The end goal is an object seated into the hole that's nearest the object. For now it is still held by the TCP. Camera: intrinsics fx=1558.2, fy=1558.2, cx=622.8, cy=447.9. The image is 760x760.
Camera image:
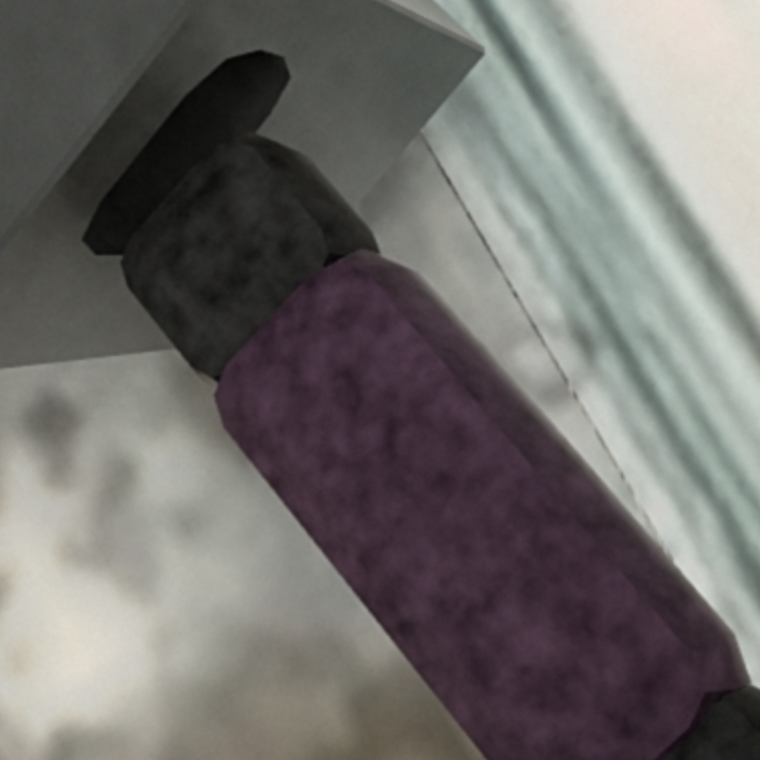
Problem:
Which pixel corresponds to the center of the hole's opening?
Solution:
(189, 156)
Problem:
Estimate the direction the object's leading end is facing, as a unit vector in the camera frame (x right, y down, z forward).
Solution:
[-0.64, -0.73, 0.24]
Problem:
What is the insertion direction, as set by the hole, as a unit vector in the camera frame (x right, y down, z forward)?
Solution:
[-0.72, -0.69, 0.05]
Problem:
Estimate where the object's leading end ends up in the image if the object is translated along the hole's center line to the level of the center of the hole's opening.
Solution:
(180, 180)
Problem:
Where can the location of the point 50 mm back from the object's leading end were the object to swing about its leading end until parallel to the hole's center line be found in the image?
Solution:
(627, 611)
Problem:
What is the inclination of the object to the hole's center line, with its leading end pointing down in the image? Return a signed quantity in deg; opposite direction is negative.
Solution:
-6
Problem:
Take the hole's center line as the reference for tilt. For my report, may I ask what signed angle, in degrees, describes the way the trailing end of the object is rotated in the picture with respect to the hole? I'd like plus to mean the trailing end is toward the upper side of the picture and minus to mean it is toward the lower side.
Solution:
-6°
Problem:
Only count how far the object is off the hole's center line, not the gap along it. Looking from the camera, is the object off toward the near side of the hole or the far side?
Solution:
Far side
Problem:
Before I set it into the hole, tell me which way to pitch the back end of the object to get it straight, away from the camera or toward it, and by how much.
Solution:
Away from the camera by 11°
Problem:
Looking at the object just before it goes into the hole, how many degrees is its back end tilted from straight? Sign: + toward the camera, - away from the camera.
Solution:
+11°
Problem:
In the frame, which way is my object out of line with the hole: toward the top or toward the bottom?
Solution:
bottom
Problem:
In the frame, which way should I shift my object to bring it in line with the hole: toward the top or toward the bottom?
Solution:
top
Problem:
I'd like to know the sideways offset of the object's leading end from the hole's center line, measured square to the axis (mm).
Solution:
3.1 mm
